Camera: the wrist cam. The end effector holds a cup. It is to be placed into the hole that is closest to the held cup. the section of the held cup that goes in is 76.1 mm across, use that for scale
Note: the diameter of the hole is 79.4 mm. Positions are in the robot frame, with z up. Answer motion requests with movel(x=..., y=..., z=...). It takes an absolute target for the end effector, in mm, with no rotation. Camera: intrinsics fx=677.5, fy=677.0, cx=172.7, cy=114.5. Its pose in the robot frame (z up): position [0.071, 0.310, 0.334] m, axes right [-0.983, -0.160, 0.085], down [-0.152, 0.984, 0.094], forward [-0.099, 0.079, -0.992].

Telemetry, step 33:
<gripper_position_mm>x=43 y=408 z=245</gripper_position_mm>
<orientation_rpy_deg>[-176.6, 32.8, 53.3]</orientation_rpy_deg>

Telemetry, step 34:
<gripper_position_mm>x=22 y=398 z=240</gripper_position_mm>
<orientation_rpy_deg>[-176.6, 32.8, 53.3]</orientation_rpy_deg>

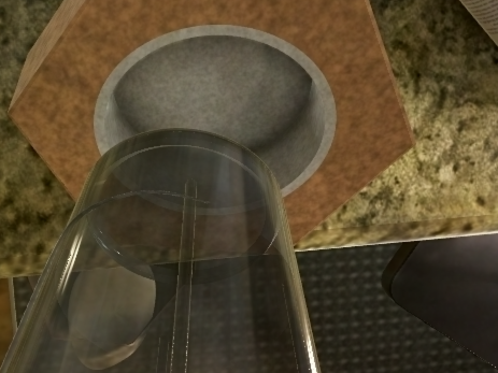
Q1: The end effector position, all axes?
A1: x=22 y=398 z=240

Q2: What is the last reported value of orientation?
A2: [-176.6, 32.8, 53.3]

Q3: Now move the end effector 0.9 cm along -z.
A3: movel(x=22, y=398, z=231)

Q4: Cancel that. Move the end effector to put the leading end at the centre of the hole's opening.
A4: movel(x=15, y=370, z=236)
